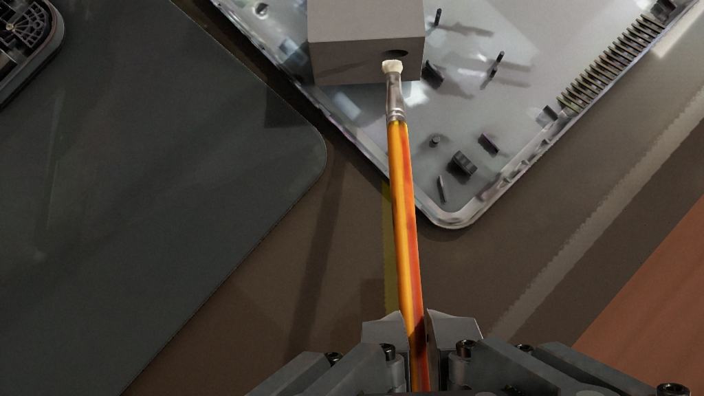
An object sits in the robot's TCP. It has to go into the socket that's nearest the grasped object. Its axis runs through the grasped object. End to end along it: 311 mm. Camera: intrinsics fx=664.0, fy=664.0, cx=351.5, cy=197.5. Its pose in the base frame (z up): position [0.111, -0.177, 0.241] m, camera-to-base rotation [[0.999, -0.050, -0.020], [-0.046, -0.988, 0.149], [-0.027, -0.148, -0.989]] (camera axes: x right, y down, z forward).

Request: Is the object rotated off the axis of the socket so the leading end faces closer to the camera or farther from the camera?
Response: Farther
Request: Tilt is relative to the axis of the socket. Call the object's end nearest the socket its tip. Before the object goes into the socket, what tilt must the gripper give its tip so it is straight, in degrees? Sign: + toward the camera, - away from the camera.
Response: +18.0°
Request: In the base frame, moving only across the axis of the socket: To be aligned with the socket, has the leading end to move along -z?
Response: Yes
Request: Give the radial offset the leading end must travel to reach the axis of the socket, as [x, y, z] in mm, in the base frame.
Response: [1.6, -0.4, -1.6]
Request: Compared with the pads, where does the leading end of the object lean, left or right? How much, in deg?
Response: 0.1 degrees right
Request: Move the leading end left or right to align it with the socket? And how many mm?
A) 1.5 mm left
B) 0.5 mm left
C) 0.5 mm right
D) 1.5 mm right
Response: D
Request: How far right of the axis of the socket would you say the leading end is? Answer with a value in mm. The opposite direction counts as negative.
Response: -1.5
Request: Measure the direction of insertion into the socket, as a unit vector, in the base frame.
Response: [0.00, 0.98, -0.21]
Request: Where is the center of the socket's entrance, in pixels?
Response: (394, 53)
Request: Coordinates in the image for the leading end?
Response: (391, 60)
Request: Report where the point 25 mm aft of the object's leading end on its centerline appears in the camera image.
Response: (394, 96)
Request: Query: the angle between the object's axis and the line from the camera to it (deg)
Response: 39.7
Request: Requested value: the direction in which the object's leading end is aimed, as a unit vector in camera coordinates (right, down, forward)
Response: [-0.01, -0.78, 0.63]
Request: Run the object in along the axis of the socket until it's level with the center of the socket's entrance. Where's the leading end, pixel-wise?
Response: (391, 51)
